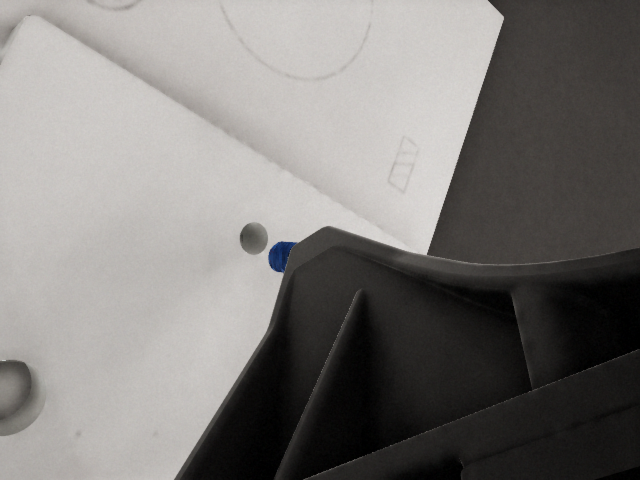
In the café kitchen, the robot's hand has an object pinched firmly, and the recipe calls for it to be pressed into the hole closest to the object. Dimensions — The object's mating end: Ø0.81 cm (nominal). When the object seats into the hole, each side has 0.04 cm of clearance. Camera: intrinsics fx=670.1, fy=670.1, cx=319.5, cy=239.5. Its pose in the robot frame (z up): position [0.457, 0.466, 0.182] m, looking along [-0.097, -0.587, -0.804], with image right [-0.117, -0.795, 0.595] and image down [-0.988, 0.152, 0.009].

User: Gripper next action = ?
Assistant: Tilt the object's rear end 2 degrees to the near side, pivoting on its leading end. Shift the object 4.7 mm toward the top of the picture and 1.0 mm to the far side. Then guide it straight in.

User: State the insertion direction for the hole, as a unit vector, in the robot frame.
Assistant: [0.00, 0.00, -1.00]

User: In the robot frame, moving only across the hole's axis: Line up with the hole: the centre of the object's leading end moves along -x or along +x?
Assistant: +x

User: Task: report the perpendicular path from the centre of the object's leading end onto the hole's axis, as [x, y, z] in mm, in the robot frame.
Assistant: [4.4, -1.8, 0.0]

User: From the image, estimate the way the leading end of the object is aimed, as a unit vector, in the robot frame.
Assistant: [0.04, 0.03, -1.00]
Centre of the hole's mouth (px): (254,238)
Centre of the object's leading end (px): (280,256)
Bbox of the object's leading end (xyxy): [267, 241, 293, 272]
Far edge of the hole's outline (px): (268,239)
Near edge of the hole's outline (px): (240,237)
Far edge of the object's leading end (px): (293,257)
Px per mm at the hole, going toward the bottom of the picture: 3.6
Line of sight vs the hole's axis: 31 degrees
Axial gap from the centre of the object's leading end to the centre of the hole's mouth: 15.2 mm
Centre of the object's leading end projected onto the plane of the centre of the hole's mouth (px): (250,255)
